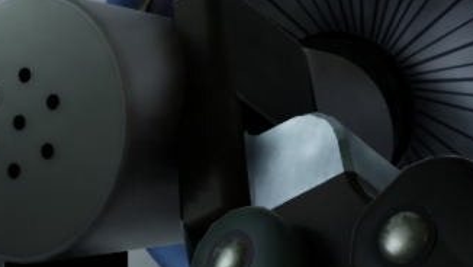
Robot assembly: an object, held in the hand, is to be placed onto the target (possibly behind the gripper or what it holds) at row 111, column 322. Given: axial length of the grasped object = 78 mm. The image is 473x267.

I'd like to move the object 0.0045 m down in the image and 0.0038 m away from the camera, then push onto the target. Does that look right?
No. That move goes the wrong way. Swing the object's back end 3.7° down in the image and 2.5° toward the camera, pivoting on its leading end. Move the object 0.0045 m up in the image and 0.0038 m away from the camera. Then guide it straight on.
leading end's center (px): (311, 136)
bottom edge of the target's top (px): (330, 187)
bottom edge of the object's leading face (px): (318, 224)
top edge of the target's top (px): (314, 38)
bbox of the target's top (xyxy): [255, 38, 394, 186]
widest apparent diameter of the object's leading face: 173 px
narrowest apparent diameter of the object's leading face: 155 px
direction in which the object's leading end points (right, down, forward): [0.56, 0.17, 0.81]
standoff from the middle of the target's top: 0.0161 m
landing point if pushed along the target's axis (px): (342, 133)
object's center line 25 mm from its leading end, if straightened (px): (251, 143)
